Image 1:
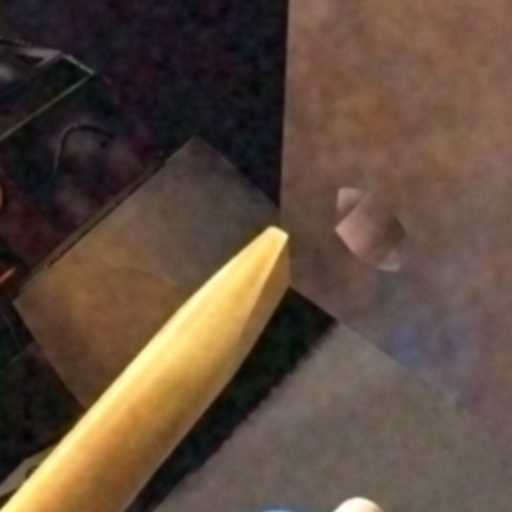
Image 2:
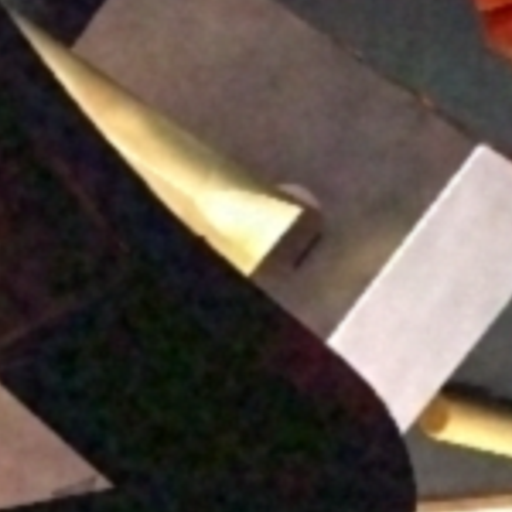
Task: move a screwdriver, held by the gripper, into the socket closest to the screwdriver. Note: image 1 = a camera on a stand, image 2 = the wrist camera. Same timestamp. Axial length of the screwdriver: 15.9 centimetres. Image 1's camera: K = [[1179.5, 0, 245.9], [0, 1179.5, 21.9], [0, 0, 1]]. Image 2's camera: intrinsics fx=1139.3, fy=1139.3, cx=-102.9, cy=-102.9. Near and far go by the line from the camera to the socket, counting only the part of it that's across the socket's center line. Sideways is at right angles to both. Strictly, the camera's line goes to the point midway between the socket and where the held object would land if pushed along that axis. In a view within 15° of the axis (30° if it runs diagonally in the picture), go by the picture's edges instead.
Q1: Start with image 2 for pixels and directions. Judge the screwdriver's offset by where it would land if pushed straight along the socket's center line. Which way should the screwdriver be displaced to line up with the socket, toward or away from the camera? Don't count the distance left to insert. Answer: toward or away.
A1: away
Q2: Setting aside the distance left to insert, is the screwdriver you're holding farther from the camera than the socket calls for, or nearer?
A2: Nearer
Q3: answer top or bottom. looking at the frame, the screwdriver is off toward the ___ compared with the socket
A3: bottom
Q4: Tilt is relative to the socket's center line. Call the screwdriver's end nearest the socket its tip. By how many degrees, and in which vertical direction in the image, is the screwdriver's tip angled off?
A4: 5° down
